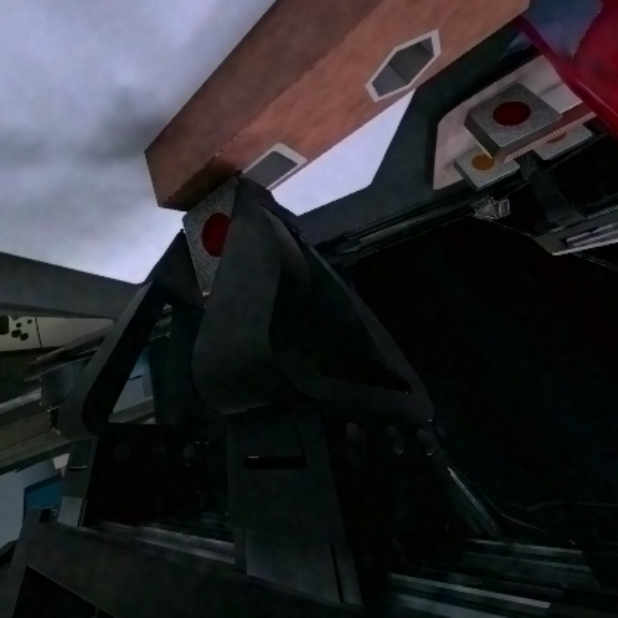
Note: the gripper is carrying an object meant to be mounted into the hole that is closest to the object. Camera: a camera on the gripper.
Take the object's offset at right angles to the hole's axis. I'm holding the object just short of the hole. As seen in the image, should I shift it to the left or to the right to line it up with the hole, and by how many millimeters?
To the right, 18.8 mm
